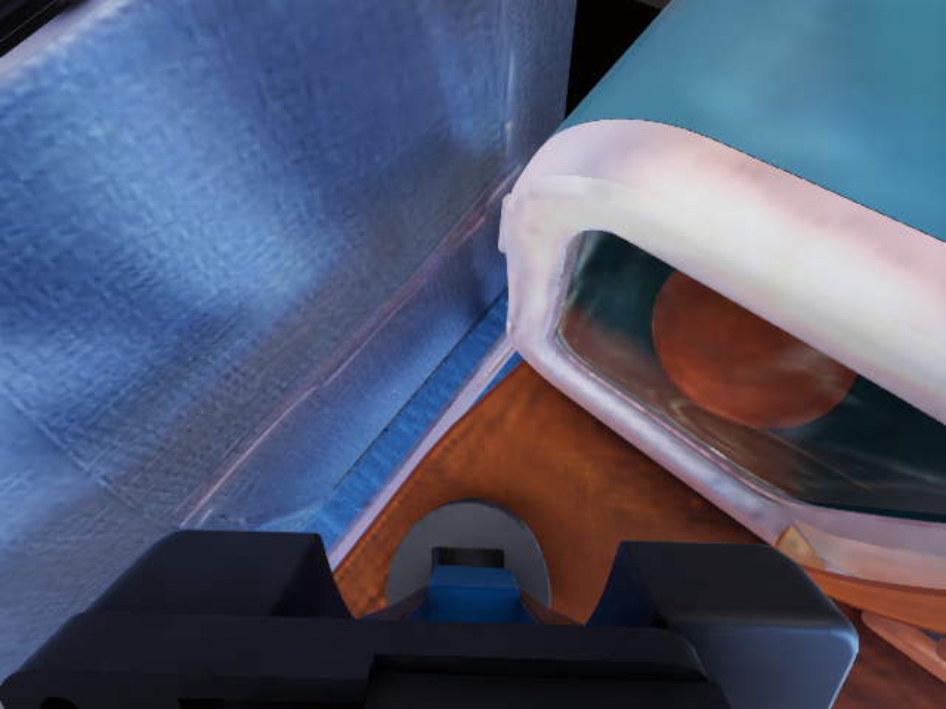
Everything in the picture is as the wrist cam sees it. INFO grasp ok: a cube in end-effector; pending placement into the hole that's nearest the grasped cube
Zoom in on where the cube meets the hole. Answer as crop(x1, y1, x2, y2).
crop(380, 499, 590, 709)
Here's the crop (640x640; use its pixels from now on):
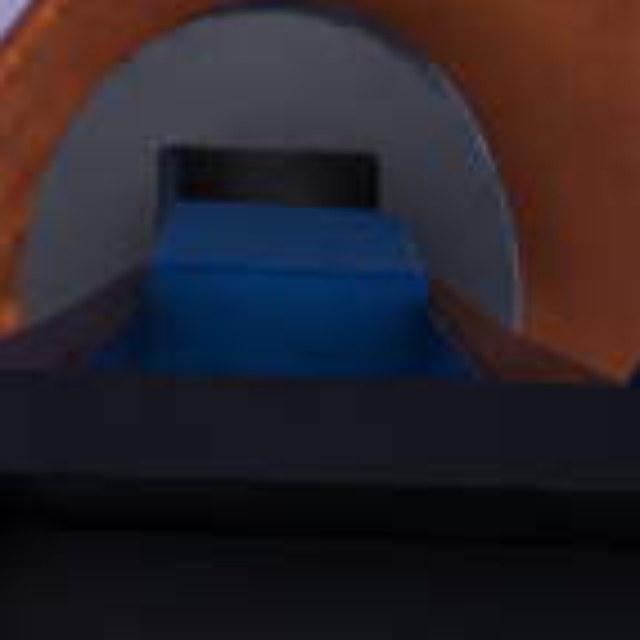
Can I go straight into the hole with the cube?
No. Swing the cube's tail end 3.9° to the left and 2.4° away from the viewer, pivoting on its leading end. Move the cube 4.2 mm to the left and 3.6 mm toward the viewer. Then slide it straight in.
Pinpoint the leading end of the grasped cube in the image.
(281, 339)
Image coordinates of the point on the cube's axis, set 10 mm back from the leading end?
(281, 367)
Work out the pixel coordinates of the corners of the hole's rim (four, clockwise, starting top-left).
(157, 145), (378, 152), (379, 417), (147, 404)
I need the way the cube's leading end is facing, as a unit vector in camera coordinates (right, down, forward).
[0.01, 0.29, 0.96]
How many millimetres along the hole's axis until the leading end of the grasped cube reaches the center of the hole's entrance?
7.8 mm
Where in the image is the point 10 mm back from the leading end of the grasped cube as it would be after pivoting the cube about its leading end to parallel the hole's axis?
(274, 369)
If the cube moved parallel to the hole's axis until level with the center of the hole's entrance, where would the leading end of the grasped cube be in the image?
(287, 318)
